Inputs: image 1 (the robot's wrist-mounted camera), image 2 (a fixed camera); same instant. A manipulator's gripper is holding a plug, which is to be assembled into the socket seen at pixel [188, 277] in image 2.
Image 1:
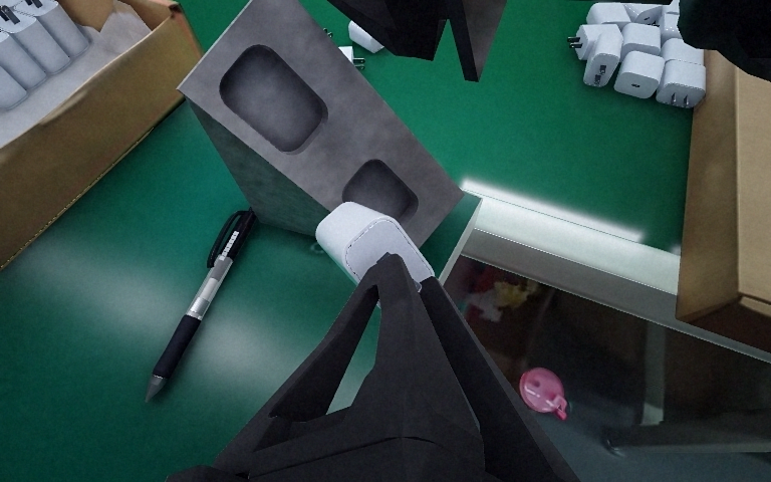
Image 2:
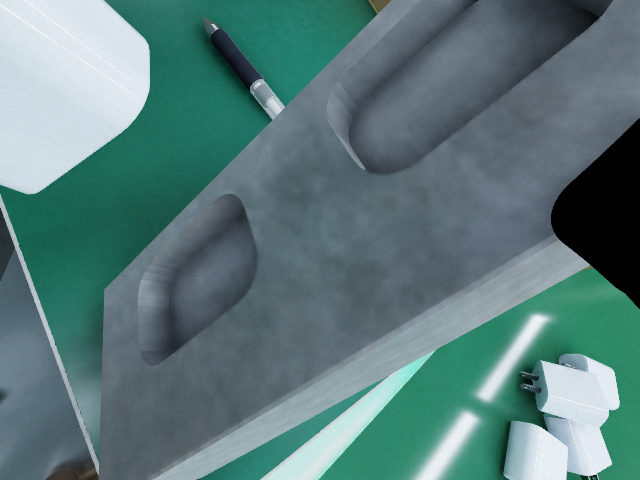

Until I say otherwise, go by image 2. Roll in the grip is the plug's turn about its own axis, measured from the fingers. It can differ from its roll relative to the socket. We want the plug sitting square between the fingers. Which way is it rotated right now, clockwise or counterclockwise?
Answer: Right now it's rotated clockwise, by 10°.

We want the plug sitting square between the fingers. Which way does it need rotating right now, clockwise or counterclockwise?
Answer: It needs rotating counterclockwise, by 10°.

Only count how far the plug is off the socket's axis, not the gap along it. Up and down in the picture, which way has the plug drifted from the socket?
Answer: Up

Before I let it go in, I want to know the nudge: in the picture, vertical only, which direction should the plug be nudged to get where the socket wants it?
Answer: Down

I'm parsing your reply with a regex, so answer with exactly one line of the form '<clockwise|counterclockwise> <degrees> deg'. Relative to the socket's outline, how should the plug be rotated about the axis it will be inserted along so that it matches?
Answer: counterclockwise 11 deg

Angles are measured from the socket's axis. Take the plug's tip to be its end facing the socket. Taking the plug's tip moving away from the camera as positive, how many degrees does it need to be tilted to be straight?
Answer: -9°

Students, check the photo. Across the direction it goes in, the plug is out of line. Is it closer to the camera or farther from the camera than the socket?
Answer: Farther

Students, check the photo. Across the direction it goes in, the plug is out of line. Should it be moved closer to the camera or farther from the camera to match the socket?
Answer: Closer

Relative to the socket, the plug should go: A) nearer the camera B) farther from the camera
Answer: A
